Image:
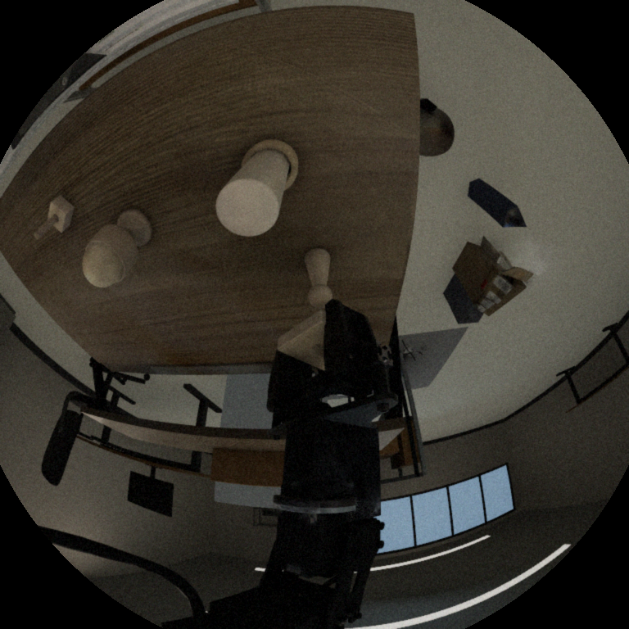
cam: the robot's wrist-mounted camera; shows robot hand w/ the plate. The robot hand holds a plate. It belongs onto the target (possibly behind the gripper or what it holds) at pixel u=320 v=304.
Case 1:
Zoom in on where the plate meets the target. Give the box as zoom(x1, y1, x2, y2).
zoom(270, 280, 410, 420)
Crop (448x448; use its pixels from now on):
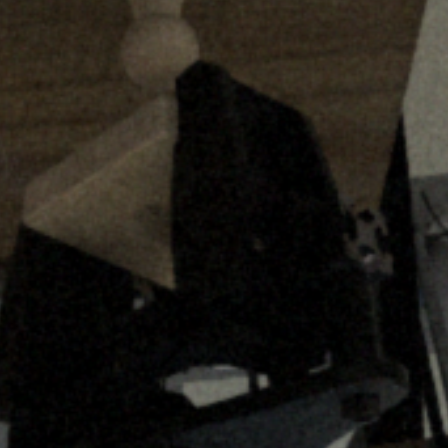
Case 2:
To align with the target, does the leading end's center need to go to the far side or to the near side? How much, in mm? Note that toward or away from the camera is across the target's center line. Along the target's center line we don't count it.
Far side, 6.6 mm
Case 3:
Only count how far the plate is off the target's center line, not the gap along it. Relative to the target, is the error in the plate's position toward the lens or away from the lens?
Toward the lens
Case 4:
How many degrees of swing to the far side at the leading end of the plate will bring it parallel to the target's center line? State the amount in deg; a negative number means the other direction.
1.1
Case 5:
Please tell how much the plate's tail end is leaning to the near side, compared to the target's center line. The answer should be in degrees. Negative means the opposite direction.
-1.1
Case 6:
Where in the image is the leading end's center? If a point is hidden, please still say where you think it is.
(172, 184)
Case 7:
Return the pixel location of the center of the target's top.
(162, 79)
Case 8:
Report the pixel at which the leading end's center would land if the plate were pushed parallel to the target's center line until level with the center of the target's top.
(163, 60)
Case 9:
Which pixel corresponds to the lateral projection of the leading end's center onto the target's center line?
(170, 202)
